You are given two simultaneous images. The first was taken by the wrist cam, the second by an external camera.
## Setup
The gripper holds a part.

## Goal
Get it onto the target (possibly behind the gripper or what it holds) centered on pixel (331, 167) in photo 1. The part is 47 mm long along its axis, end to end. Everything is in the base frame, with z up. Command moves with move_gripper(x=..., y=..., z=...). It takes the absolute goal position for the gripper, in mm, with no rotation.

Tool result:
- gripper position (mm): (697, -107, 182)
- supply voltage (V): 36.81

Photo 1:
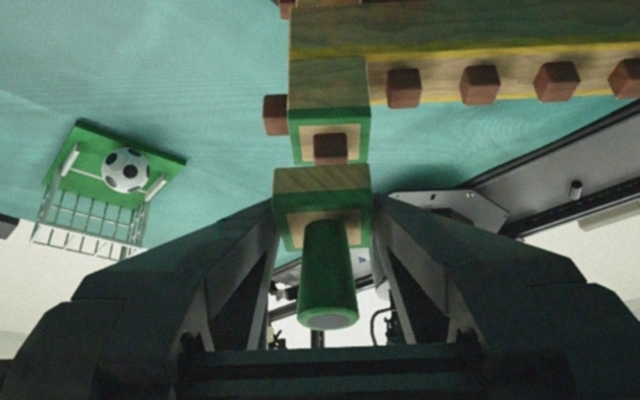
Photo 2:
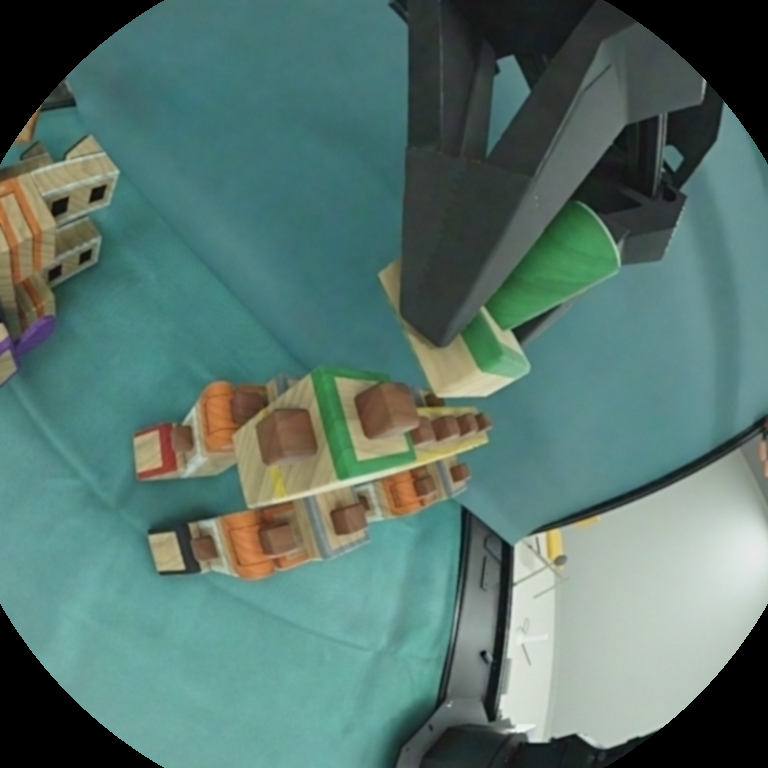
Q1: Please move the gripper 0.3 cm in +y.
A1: move_gripper(x=697, y=-104, z=182)

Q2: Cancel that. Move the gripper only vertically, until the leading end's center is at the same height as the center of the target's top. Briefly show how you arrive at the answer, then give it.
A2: Now at (697, -107, 182)
Move by (0, 0, -16)
x: 697 + 0 = 697
y: -107 + 0 = -107
z: 182 - 16 = 166
Answer: move_gripper(x=697, y=-107, z=166)

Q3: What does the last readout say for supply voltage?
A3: 36.81 V
